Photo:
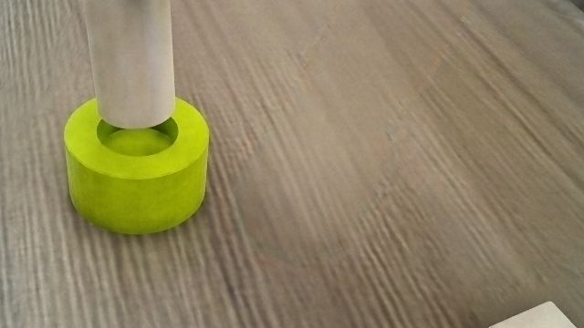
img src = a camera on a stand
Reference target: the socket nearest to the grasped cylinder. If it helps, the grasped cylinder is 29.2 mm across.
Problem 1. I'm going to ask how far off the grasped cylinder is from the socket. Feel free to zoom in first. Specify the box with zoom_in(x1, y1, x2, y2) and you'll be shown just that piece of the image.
zoom_in(0, 0, 240, 240)
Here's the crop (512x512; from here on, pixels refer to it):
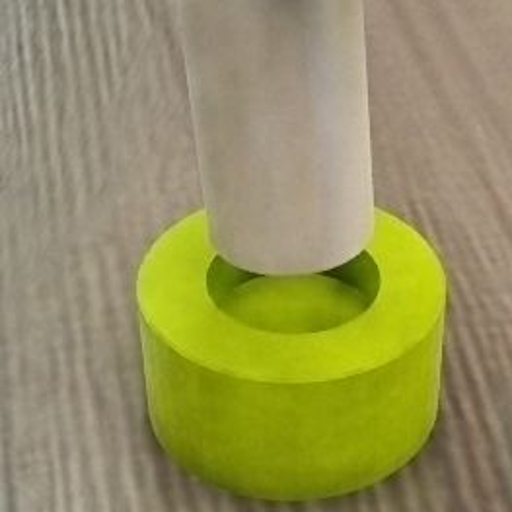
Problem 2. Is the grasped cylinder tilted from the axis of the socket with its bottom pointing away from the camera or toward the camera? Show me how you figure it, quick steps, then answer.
If it were straight, the grasped cylinder would be seen about 53° from end-on
It's seen about 56° from end-on
Its top leans 56 - 53 = 3° away from the camera, so its bottom points toward the camera
Final answer: Toward
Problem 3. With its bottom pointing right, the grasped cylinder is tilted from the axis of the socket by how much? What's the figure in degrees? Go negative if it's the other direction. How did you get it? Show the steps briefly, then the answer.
Bottom at (292, 231)
30 mm back along its center line: (278, 81)
If it were straight, that would be at (290, 87)
The difference has a component of 11.8 px left
At about 6.13 px/mm, that's 11.8 / 6.13 = 1.9 mm
Its top leans asin(1.9 / 30) = 4° that way, so its bottom points right
Final answer: 4
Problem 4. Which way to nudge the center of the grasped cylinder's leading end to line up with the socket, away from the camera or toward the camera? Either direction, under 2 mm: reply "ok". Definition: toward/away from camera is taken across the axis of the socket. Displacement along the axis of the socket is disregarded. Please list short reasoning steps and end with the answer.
Bottom at (292, 231), socket at (294, 278)
Gap along the axis ≈ 11.2 mm
Pushed straight in, it lands at (293, 279)
Its miss has a component of 1.1 px toward the camera
Scale that way ≈ 3.4 px/mm
Offset = 1.1 / 3.4 = 0.3 mm
Final answer: ok
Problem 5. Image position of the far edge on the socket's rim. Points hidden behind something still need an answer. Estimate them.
(293, 226)
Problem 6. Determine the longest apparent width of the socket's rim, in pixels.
175 px
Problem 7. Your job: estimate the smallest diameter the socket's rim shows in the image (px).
107 px
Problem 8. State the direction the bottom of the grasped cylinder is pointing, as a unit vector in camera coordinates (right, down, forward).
[-0.06, 0.79, 0.62]
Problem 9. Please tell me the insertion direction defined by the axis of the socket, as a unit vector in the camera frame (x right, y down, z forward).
[-0.13, 0.75, 0.65]
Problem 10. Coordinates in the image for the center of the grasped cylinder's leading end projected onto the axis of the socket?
(293, 230)
